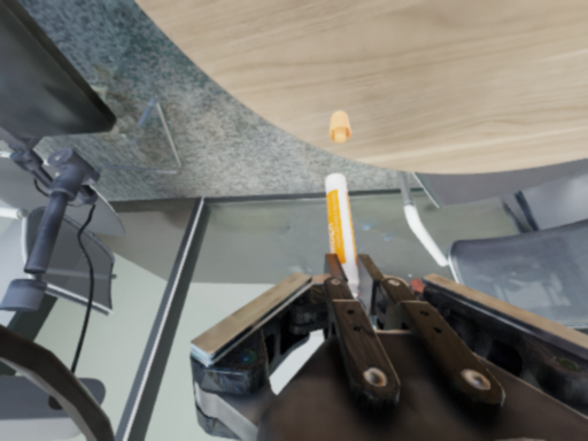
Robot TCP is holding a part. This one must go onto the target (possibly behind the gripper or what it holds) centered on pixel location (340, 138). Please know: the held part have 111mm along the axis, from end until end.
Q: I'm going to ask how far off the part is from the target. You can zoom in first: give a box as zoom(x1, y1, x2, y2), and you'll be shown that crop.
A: zoom(260, 110, 380, 230)
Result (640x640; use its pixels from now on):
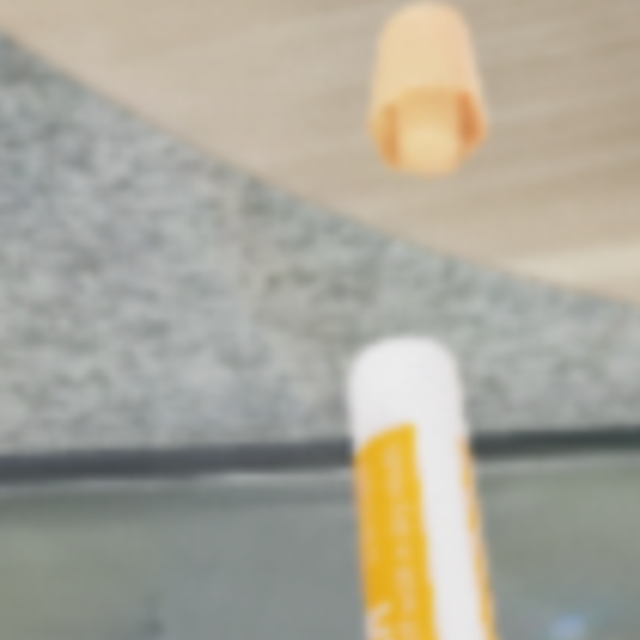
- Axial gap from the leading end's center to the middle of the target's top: 34 mm
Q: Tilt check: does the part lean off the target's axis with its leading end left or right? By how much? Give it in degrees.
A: Left, 4°
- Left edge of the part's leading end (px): (349, 380)
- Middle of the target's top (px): (429, 153)
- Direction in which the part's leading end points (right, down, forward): [0.01, -0.84, 0.54]
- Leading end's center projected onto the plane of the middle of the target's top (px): (397, 225)
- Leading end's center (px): (402, 374)
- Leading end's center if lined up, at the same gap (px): (436, 305)
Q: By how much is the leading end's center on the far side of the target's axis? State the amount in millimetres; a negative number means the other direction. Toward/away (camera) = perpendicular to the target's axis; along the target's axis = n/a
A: 15
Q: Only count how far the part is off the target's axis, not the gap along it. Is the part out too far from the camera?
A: Yes
